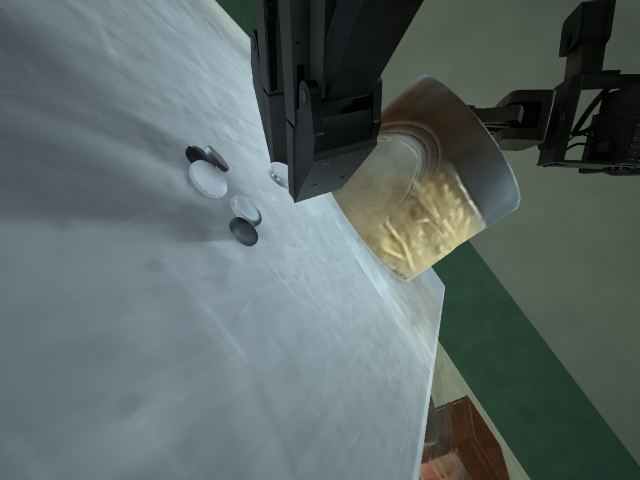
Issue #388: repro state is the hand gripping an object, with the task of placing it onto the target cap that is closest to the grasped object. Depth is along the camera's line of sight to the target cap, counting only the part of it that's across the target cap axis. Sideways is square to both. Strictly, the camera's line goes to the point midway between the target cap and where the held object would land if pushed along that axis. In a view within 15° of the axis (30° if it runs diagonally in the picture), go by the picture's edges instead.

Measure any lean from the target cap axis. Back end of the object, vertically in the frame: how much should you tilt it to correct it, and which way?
15°, down
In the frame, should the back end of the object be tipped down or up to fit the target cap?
down
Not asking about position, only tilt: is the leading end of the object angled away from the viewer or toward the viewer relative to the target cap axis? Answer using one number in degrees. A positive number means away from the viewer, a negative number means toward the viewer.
10
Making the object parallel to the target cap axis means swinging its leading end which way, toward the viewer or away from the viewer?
Toward
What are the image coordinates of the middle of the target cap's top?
[248, 208]
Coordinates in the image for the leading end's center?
[285, 178]
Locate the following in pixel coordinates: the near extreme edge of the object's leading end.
[278, 185]
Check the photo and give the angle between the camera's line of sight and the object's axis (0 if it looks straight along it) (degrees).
64
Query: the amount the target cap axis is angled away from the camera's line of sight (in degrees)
63
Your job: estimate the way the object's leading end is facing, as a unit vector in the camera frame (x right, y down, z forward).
[-0.54, 0.65, 0.54]
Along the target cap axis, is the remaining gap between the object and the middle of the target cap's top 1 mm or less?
No
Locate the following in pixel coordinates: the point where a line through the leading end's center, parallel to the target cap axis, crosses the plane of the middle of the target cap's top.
[249, 209]
